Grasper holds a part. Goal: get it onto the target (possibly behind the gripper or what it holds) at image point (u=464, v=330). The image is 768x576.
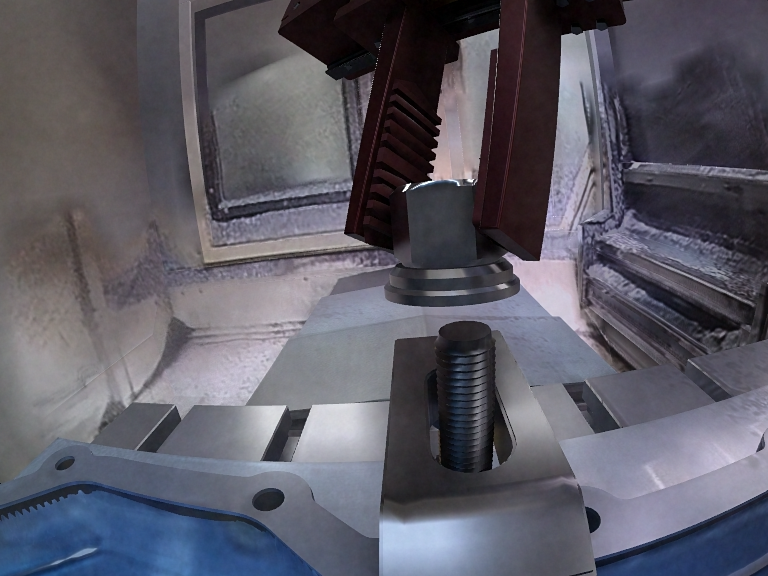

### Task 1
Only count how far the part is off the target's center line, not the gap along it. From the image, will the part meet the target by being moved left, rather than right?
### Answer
No

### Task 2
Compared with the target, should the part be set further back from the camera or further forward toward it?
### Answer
Further forward

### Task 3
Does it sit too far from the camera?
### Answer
Yes.

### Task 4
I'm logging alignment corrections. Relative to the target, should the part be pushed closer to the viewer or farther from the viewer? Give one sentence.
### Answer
It should be pushed closer to the viewer.

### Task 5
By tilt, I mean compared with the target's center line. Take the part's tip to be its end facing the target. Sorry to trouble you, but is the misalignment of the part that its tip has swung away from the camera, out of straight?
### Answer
No
